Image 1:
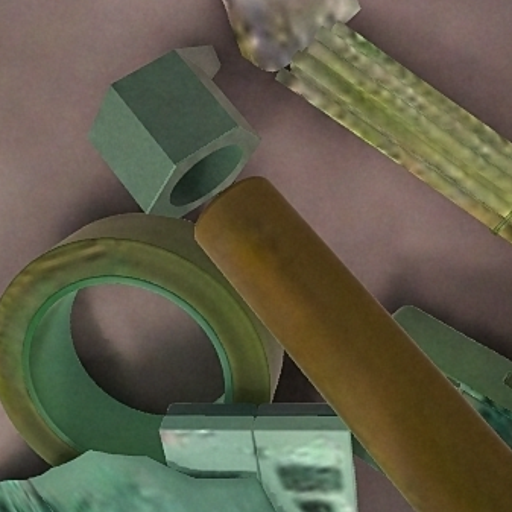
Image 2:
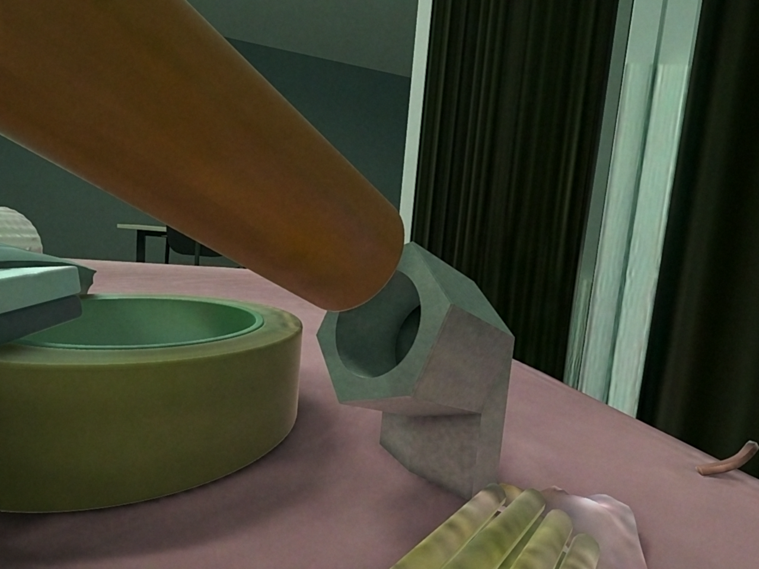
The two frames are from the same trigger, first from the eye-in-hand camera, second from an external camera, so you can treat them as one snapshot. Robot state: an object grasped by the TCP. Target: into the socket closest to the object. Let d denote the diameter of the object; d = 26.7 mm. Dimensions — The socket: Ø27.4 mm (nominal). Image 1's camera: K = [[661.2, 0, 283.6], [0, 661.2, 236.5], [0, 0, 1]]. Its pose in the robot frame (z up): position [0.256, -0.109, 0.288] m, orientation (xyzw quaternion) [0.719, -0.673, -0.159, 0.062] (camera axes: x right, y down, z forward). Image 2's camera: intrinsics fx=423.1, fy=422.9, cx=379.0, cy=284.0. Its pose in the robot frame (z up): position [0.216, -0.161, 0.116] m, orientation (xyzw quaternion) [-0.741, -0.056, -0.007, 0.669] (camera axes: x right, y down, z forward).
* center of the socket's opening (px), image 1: [206, 176]
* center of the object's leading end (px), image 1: [230, 207]
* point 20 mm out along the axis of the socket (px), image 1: [246, 225]
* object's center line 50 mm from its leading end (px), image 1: [346, 343]
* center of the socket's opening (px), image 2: [374, 321]
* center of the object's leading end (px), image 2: [355, 256]
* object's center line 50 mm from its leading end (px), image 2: [122, 83]
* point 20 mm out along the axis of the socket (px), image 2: [313, 296]
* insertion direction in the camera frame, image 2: [0.64, 0.32, 0.69]
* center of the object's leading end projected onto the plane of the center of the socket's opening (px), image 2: [400, 280]
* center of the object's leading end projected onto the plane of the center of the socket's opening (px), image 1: [196, 165]

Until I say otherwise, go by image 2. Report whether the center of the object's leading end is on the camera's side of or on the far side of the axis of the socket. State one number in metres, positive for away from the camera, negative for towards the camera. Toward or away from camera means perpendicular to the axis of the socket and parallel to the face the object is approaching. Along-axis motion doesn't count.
-0.0021

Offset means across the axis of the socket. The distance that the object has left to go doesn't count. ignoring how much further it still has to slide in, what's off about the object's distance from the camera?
it's too close

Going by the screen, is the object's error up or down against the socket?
The error is up on the screen.

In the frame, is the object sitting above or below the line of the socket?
Above

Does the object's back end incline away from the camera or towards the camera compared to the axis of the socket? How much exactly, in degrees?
towards, 3°

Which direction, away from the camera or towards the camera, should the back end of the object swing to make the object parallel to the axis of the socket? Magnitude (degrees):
away, 3°

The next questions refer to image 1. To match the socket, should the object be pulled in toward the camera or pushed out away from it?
Pushed out

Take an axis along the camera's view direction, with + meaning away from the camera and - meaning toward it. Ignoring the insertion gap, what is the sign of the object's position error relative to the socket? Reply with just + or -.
-
